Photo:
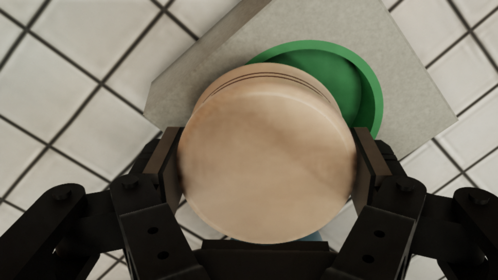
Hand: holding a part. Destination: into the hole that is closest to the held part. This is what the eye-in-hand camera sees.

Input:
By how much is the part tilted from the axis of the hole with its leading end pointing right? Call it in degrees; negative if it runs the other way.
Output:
5.1

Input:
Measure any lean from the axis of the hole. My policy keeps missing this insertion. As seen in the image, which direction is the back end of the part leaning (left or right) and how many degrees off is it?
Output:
Left, 5.1 degrees

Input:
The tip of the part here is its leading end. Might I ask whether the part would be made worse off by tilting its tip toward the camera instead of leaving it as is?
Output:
No

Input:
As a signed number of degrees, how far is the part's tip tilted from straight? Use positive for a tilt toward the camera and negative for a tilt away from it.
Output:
-9.2°
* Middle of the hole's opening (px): (300, 122)
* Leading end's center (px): (266, 138)
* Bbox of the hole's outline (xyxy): [224, 48, 375, 183]
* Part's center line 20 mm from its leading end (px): (265, 160)
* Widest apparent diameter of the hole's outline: 154 px
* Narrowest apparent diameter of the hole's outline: 130 px
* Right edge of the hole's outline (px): (374, 97)
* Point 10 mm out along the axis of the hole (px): (305, 134)
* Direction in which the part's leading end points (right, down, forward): [0.04, -0.41, 0.91]
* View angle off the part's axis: 24.2 degrees
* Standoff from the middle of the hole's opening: 8.3 mm
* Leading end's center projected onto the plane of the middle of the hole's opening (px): (263, 128)
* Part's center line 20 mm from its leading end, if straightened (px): (272, 165)
